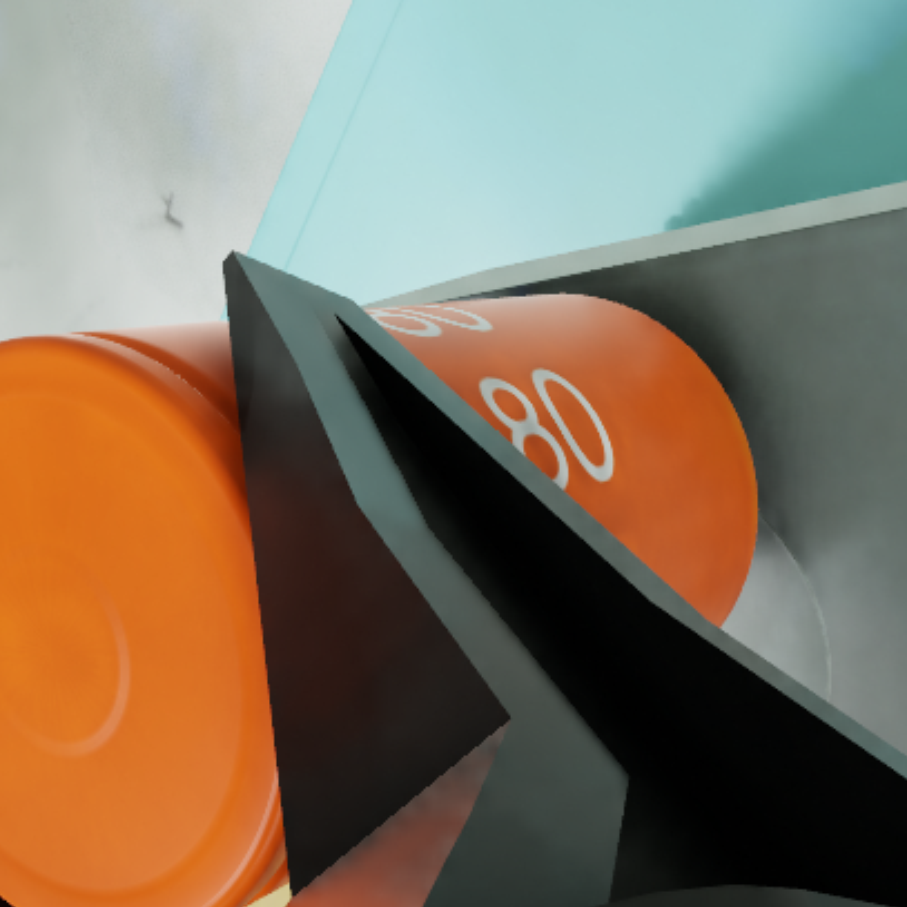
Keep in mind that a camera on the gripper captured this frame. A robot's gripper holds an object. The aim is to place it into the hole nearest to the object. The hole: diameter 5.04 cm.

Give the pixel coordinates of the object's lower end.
(564, 497)
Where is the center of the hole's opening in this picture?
(610, 650)
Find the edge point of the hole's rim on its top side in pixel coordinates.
(624, 444)
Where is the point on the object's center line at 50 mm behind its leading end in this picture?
(297, 577)
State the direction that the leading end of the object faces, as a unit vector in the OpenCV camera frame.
[0.61, -0.16, 0.78]
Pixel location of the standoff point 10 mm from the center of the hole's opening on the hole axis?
(579, 678)
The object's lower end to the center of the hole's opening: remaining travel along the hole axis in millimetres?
7.2 mm
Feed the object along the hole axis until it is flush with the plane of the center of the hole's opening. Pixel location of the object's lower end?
(587, 482)
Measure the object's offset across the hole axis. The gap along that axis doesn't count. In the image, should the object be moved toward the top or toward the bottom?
Bottom
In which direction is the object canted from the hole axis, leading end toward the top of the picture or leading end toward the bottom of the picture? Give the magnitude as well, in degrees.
Down, 5°
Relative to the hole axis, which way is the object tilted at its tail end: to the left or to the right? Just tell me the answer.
Left
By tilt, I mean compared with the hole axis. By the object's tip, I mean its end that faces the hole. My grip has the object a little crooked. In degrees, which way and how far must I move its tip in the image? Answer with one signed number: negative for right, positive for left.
6°
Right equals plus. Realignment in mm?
4.2 mm
